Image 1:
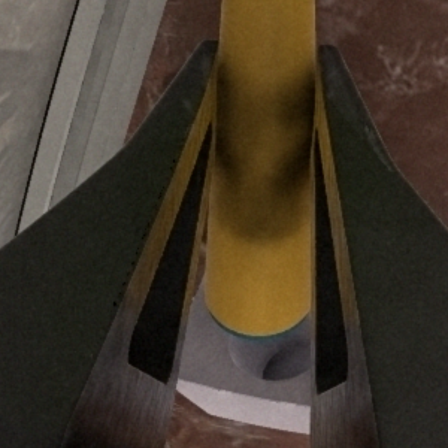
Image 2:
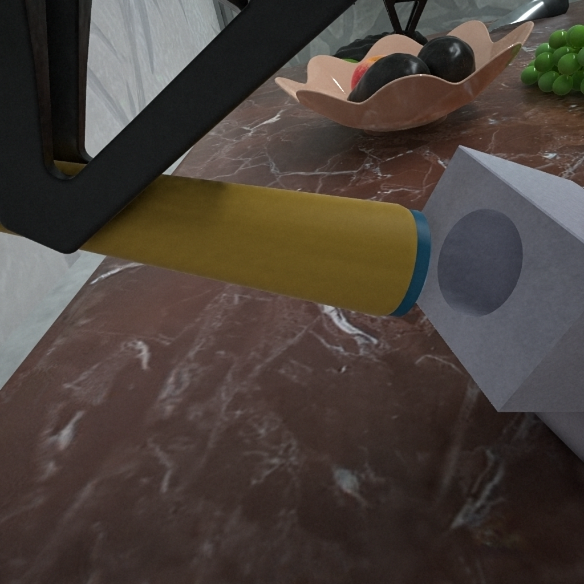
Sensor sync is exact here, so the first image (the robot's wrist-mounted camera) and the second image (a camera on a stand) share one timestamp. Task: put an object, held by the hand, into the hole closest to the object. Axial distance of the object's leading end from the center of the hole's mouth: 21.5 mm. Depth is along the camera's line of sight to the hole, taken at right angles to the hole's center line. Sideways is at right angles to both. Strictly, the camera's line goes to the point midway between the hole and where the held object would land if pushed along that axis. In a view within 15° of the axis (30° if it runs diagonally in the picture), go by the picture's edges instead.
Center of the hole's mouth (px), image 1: (277, 339)
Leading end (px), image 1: (258, 302)
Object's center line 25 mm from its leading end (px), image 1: (260, 255)
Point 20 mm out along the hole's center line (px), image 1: (260, 314)
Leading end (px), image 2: (408, 264)
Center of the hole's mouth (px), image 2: (476, 262)
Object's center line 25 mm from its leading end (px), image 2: (310, 247)
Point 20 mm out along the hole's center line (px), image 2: (417, 252)
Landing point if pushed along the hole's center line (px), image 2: (471, 275)
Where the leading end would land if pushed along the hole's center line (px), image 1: (277, 329)
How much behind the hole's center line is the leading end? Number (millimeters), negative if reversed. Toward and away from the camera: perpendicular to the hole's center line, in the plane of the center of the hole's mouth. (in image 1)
3.1
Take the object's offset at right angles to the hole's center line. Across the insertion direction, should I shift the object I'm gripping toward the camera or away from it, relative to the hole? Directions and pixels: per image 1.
I should shift it toward the camera.
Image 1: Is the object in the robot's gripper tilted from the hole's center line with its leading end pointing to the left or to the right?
Left
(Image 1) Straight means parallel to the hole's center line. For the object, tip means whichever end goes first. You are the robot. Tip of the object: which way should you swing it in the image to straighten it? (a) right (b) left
a
